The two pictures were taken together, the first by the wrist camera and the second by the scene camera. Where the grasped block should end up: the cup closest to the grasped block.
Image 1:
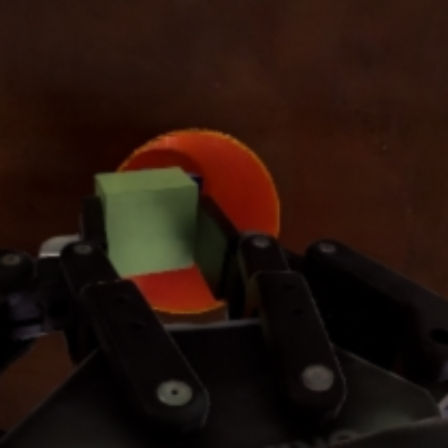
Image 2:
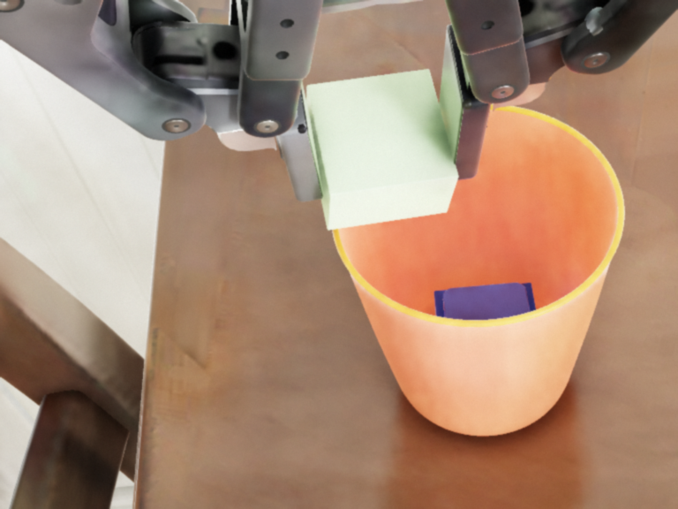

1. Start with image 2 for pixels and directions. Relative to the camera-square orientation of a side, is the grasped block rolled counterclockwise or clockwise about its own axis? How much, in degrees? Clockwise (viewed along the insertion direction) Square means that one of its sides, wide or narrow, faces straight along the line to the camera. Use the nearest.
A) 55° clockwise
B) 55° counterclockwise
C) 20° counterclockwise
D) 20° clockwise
C
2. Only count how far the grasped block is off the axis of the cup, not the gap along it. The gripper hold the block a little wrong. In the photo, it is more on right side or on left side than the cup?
Left side
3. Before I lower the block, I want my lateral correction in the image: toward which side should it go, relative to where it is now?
The right.
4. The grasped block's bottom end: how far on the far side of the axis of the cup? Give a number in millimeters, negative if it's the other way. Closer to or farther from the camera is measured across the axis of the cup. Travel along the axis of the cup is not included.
+5.8
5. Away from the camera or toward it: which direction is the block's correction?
Toward the camera.
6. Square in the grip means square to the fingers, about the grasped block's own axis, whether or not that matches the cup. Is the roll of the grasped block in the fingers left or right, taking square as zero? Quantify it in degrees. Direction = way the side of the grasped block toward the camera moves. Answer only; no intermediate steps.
4° right
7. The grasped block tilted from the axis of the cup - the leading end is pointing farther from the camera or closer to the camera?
Farther
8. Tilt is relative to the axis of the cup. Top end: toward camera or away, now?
toward
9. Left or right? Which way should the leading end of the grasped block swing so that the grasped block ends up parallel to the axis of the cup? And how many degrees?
10° right
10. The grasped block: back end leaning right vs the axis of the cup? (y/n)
Yes
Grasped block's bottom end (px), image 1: (137, 210)
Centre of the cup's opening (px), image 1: (192, 224)
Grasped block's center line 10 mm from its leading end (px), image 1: (144, 222)
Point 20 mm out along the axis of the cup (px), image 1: (205, 234)
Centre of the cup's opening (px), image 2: (474, 204)
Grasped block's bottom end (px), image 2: (375, 168)
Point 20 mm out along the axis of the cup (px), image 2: (471, 153)
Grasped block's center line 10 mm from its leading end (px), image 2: (378, 148)
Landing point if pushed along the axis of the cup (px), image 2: (380, 199)
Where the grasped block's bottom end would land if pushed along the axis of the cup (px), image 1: (133, 205)
